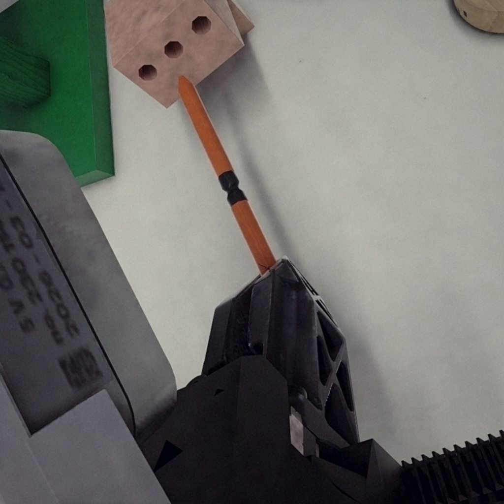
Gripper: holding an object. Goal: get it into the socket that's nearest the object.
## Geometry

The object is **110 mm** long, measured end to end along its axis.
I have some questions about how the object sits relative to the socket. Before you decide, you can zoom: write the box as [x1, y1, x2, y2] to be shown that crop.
[130, 20, 260, 150]
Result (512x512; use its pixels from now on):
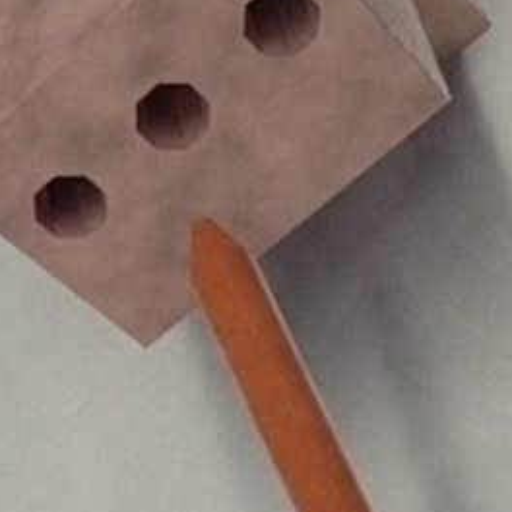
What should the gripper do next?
Swing the object's back end 8.2° left and 11.4° closer to the camera, pivoting on its leading end. Then slide it straight in.
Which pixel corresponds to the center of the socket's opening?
(173, 117)
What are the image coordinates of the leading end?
(202, 227)
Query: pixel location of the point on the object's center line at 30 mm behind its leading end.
(308, 458)
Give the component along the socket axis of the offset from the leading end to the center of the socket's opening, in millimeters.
18.8 mm
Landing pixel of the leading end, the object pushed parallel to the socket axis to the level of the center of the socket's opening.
(172, 115)
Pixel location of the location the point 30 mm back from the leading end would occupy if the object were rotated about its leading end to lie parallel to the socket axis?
(255, 431)
